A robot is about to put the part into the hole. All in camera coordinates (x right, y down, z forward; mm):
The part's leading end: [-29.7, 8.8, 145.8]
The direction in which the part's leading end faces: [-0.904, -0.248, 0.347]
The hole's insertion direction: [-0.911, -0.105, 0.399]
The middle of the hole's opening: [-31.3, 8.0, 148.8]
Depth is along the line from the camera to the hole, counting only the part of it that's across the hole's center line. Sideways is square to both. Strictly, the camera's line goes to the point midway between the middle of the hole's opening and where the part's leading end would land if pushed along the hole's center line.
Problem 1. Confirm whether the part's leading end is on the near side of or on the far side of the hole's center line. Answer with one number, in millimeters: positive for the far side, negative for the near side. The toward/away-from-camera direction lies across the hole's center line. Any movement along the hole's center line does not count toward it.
-2.0

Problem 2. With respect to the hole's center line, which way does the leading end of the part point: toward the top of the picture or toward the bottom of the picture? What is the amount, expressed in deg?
Up, 8°

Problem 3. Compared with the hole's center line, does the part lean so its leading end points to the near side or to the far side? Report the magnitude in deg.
Near side, 4°

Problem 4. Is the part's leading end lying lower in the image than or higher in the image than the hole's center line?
Lower
